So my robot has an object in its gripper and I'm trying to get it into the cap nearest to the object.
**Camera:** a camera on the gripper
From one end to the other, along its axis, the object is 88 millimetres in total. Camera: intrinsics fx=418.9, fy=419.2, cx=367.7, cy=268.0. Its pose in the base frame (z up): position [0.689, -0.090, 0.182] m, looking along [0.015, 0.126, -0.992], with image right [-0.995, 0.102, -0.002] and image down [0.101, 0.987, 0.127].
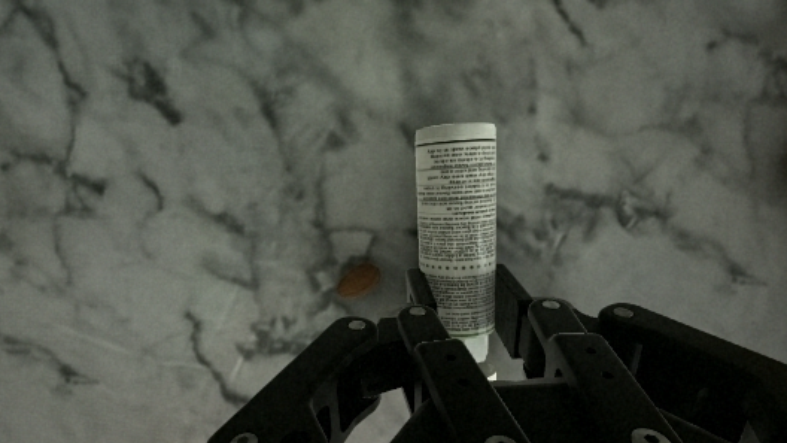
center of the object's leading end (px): (458,353)
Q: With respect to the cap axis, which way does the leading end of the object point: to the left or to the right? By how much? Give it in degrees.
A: 0°
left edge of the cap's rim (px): (428,366)
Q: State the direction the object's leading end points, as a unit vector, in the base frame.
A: [0.04, 1.00, -0.09]
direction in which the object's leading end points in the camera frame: [0.06, 0.97, 0.22]
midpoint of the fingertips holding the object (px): (454,286)
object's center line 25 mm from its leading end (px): (457,294)
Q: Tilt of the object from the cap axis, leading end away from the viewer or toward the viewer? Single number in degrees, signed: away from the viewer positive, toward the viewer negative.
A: 7
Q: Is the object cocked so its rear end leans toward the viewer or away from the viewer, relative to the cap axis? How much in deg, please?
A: 7° toward
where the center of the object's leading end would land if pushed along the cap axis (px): (458,368)
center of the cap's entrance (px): (459,368)
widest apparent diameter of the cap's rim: 62 px
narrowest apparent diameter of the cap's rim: 20 px
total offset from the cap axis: 0.4 mm
